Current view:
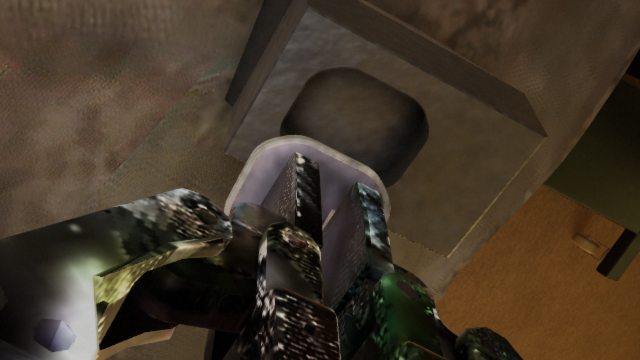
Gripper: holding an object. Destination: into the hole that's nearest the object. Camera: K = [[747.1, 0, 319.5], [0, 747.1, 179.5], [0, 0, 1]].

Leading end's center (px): (307, 208)
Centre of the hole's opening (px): (354, 132)
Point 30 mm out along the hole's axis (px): (359, 184)
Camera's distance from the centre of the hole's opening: 22.9 cm
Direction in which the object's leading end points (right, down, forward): [-0.11, -0.33, 0.94]
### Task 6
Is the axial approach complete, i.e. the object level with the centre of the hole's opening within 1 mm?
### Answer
No
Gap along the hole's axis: 38.4 mm
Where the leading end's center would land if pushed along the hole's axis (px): (308, 138)
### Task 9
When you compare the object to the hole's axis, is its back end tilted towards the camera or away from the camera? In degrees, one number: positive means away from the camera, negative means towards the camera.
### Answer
-12
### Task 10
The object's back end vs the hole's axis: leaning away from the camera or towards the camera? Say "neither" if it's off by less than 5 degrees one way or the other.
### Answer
Towards
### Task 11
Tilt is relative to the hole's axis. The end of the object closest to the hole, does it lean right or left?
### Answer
It leans left.
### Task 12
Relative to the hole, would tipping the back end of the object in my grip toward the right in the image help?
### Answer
No
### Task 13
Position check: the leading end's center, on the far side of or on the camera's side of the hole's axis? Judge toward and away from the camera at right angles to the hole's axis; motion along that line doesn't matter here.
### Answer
Far side
